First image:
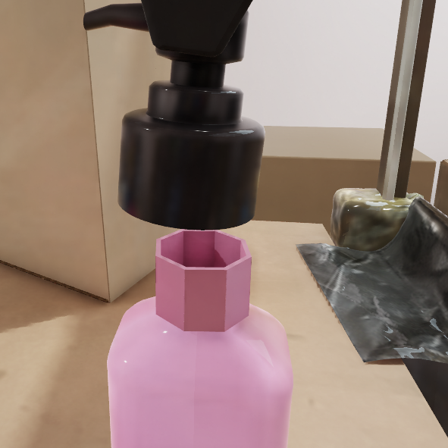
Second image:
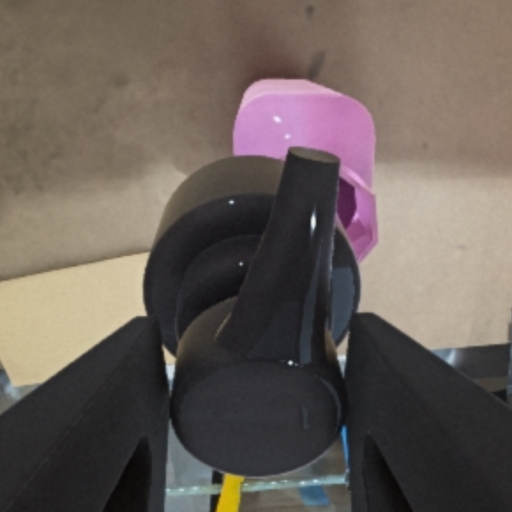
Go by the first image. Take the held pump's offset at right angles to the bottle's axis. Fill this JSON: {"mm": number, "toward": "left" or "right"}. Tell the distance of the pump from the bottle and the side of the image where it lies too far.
{"mm": 4.7, "toward": "left"}
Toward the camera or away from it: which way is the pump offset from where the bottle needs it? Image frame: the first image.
Toward
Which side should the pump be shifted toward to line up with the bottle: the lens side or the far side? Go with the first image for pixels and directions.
the far side
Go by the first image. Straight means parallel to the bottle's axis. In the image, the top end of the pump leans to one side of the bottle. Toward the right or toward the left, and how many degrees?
Toward the right, 4°
